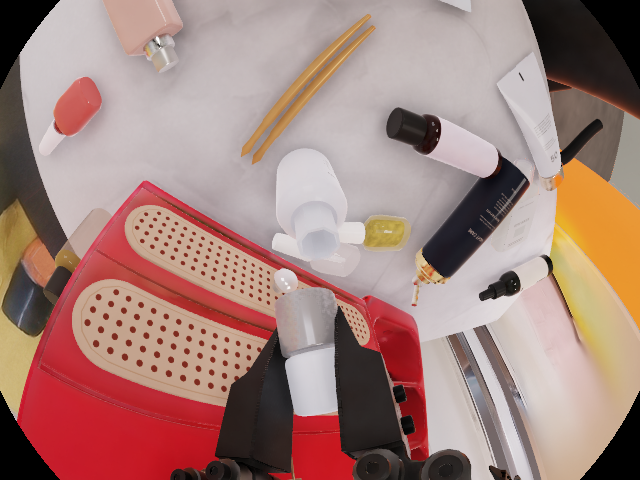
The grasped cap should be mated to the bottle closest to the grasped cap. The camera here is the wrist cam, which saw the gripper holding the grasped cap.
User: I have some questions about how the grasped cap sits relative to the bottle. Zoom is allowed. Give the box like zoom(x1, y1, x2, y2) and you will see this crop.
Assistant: zoom(150, 140, 420, 410)
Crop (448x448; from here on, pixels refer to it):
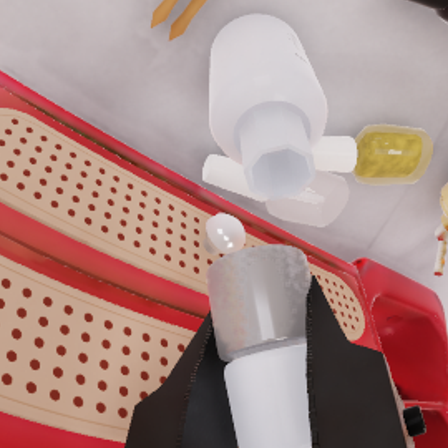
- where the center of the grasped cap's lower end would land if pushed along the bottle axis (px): (248, 201)
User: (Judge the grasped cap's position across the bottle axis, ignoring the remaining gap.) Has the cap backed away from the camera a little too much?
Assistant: Yes
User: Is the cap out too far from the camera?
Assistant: Yes
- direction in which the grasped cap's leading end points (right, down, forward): [-0.21, -0.80, 0.56]
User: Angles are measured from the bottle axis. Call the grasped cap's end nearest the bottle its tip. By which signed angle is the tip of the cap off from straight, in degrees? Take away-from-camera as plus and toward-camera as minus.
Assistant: -15°
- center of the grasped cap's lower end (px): (255, 265)
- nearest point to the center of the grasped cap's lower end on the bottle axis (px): (293, 237)
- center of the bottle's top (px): (280, 173)
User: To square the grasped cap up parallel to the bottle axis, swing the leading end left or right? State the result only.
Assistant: right
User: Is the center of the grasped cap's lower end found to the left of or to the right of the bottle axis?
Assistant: left
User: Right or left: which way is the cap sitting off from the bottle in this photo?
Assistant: left
